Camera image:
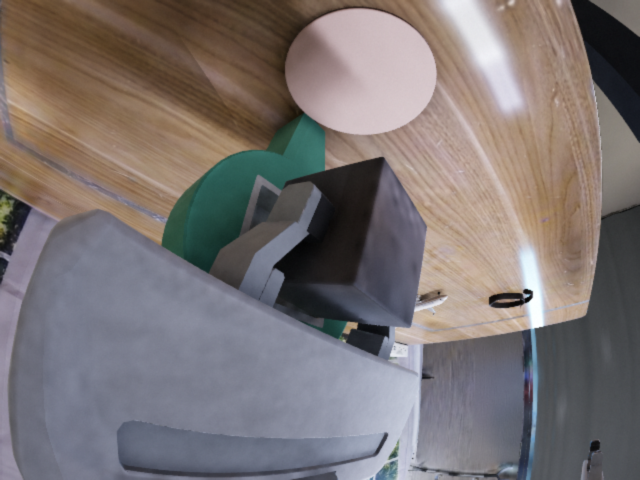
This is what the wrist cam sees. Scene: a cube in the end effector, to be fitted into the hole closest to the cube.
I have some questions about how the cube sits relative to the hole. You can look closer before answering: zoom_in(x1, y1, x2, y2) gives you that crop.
zoom_in(160, 110, 460, 410)
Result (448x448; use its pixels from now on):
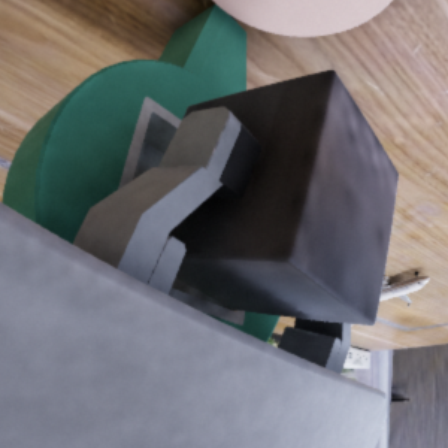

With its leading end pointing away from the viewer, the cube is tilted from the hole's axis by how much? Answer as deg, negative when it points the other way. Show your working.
If it were straight, the cube would be seen about 48° from end-on
It's seen about 47° from end-on
Its tail end leans 48 - 47 = 1° toward the viewer, so its leading end points away from the viewer
So: 1

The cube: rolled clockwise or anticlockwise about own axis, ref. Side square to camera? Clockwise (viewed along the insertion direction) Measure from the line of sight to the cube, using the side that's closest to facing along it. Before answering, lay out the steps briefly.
Across its leading end, its midline runs from (186, 285) to (233, 148)
Square to the camera, that would run from (214, 289) to (208, 135)
So it's rolled about 30° clockwise
So: Clockwise

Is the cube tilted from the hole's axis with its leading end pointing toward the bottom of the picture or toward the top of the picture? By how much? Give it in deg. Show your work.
Leading end at (211, 212)
50 mm back along its center line: (343, 206)
If it were straight, that would be at (339, 174)
The difference has a component of 31.1 px toward the bottom of the picture
At about 3.62 px/mm, that's 31.1 / 3.62 = 8.6 mm
Its tail end leans asin(8.6 / 50) = 10° that way, so its leading end points toward the top of the picture
So: Up, 10°

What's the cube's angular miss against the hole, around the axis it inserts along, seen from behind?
4 degrees clockwise

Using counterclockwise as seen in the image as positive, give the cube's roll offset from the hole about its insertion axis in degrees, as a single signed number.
-4
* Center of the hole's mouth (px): (194, 214)
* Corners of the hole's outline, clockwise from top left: (151, 110), (252, 180), (237, 312), (112, 263)
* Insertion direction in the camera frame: [-0.75, 0.23, 0.62]
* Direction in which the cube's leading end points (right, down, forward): [-0.77, 0.06, 0.64]
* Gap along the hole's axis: 8.3 mm
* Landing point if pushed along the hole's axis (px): (194, 217)
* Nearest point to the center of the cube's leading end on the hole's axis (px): (211, 209)
